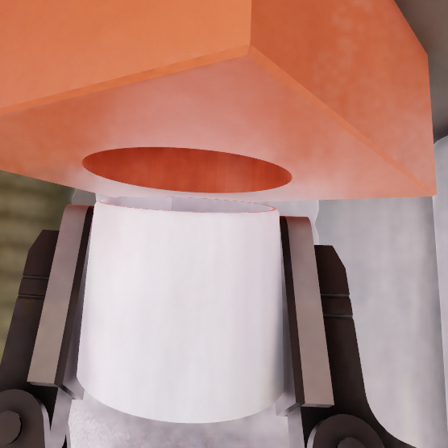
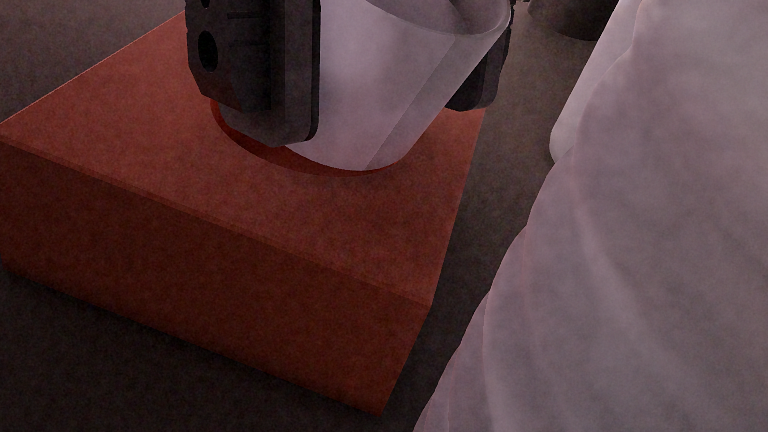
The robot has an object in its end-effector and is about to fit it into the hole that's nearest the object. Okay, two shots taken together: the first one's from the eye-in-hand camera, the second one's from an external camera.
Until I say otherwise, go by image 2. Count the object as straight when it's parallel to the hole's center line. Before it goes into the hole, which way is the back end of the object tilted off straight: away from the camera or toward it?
The back end is tilted 9° toward the camera.
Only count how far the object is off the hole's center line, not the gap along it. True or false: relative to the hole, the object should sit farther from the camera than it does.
True
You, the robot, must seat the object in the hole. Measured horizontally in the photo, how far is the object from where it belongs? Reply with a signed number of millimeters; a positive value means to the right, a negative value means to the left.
+2.8 mm
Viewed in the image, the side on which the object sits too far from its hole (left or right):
Right
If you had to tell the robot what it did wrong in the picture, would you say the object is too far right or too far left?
I'd say it's too far right.
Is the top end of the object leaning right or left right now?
Right
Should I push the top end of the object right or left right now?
Left
